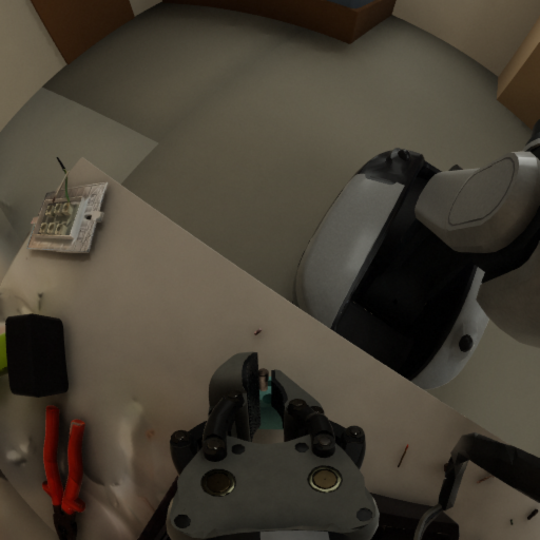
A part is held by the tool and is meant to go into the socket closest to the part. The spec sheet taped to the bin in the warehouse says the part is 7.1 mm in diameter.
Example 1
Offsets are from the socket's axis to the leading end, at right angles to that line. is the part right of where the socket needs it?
no
